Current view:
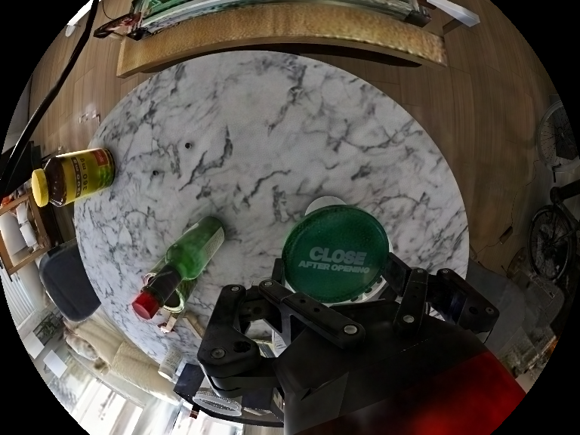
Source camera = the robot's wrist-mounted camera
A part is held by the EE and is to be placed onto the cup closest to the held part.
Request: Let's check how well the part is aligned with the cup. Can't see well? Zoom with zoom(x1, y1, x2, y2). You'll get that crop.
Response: zoom(220, 130, 440, 350)
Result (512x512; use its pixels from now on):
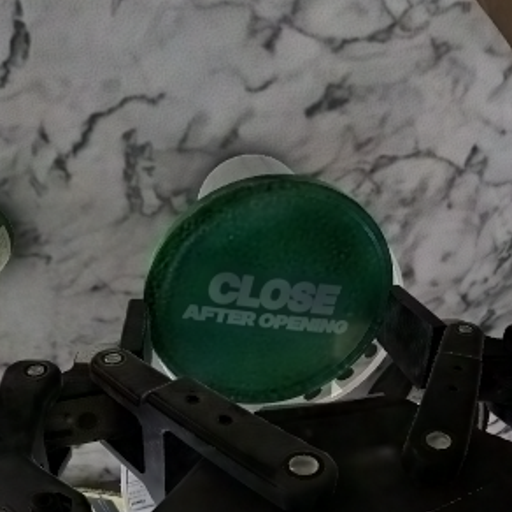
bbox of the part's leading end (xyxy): [144, 174, 386, 392]
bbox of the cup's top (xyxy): [151, 206, 405, 419]
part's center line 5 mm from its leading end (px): (273, 304)
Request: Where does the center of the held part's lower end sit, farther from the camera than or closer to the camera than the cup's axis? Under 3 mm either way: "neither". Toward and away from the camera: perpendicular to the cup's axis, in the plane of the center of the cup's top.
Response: closer
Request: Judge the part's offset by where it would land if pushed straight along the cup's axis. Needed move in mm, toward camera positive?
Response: -18 mm
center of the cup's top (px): (282, 328)
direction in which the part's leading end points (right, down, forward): [0.01, -0.32, 0.95]
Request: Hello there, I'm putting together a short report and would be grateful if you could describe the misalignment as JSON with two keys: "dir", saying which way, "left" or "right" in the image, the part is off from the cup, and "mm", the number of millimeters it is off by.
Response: {"dir": "left", "mm": 1}
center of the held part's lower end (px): (270, 297)
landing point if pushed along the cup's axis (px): (268, 290)
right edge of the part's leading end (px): (386, 258)
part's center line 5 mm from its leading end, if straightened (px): (272, 305)
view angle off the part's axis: 32.5 deg
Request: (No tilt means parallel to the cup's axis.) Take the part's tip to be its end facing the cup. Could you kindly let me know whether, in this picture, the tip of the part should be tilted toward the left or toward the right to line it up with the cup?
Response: The tip should be tilted toward the right.
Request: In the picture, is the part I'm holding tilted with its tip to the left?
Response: Yes
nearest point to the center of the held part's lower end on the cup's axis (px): (284, 335)
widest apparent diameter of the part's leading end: 250 px
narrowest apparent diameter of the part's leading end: 211 px
